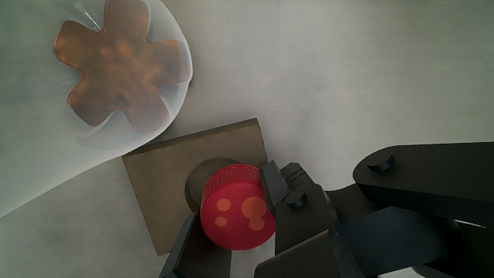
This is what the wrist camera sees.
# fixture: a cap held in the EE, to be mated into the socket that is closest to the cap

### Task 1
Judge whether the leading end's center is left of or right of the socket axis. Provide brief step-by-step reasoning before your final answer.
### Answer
Leading end at (238, 196), socket at (221, 192)
Gap along the axis ≈ 9.6 mm
Pushed straight in, it lands at (238, 187)
Its miss has a component of 17.5 px right
Scale that way ≈ 2.24 px/mm
Offset = 17.5 / 2.24 = 7.8 mm
Answer: right
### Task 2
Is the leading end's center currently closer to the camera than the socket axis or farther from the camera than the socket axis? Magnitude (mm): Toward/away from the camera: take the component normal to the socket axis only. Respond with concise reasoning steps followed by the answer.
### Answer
Leading end at (238, 196), socket at (221, 192)
Gap along the axis ≈ 9.6 mm
Pushed straight in, it lands at (238, 187)
Its miss has a component of 5.9 px closer to the camera
Scale that way ≈ 2.1 px/mm
Offset = 5.9 / 2.1 = 2.8 mm
Answer: 2.8 mm closer
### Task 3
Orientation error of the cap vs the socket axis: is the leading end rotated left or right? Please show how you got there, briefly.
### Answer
Leading end at (238, 196)
10 mm back along its center line: (239, 210)
If it were straight, that would be at (238, 208)
The difference has a component of 1.3 px right
At about 2.68 px/mm, that's 1.3 / 2.68 = 0.5 mm
Its tail end leans asin(0.5 / 10) = 3° that way, so its leading end points left
Answer: left
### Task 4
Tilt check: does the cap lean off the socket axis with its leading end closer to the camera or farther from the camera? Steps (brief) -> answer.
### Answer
Leading end at (238, 196)
10 mm back along its center line: (239, 210)
If it were straight, that would be at (238, 208)
The difference has a component of 1.9 px farther from the camera
At about 2.47 px/mm, that's 1.9 / 2.47 = 0.8 mm
Its tail end leans asin(0.8 / 10) = 5° that way, so its leading end points closer to the camera
Answer: closer
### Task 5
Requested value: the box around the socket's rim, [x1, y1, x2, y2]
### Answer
[184, 157, 257, 224]
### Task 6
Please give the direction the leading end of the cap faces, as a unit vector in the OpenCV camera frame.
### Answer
[-0.07, -0.29, 0.96]
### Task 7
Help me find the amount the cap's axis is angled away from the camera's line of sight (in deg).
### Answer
29
